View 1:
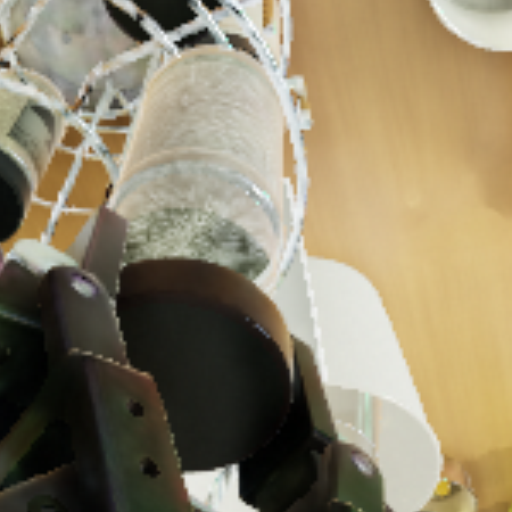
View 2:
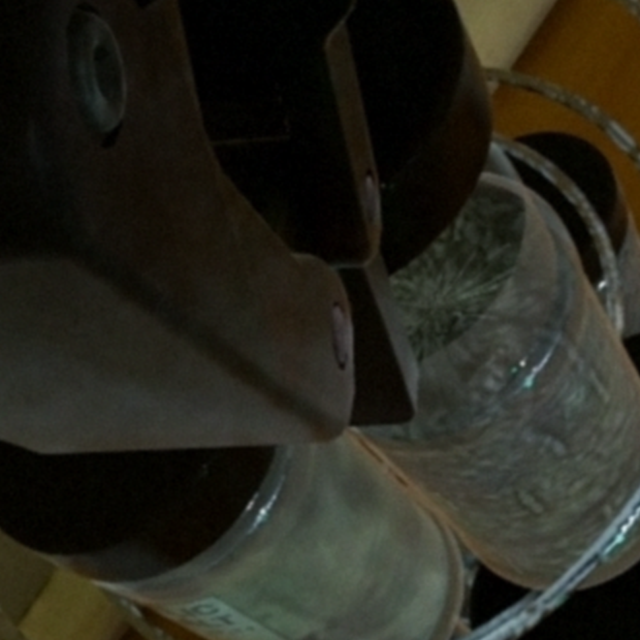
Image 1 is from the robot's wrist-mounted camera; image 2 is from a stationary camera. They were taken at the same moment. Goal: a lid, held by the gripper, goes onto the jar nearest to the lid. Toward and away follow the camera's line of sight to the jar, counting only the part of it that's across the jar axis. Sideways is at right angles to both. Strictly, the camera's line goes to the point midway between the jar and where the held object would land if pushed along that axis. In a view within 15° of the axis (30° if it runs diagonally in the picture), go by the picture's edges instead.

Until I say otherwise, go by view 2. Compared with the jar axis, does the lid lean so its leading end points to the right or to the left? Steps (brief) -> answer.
Leading end at x=314, y=154
10 mm back along its center line: x=281, y=99
If it were straight, that would be at x=275, y=103
The difference has a component of 7.0 px to the right
At about 8.81 px/mm, that's 7.0 / 8.81 = 0.8 mm
Its back end leans asin(0.8 / 10) = 5° that way, so its leading end points to the left
So: left
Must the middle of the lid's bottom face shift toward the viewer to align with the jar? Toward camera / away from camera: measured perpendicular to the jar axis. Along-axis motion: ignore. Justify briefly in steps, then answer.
View 2: leading end at x=314, y=154, jar at x=425, y=295
View 1: leading end at x=179, y=351, jar at x=191, y=246
Let g be the gap along the axis, d the offset away from view 2's camera, and s the offset to the right in view 2
s ≈ -0.3 mm
In view 2 it looks 21.5 mm out along the axis: 0.61 g + 0.79 d = 21.5
In view 1 it looks 1.0 mm across the axis (right is positive): -1.0 d - 0.08 s = 1.0
Solving: g = 36.5 mm, d = -1.0 mm
So: no
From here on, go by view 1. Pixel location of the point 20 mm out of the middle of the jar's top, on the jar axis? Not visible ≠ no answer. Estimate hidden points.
x=183, y=299
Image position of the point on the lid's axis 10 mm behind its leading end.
x=174, y=383
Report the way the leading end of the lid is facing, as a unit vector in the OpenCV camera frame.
[0.09, -0.57, 0.82]
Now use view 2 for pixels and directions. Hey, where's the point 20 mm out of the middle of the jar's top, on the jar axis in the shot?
x=368, y=221
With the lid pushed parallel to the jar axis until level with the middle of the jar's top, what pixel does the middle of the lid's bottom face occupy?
x=426, y=301
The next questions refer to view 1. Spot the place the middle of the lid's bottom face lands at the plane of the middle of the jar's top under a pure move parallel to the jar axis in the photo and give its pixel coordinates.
x=195, y=248
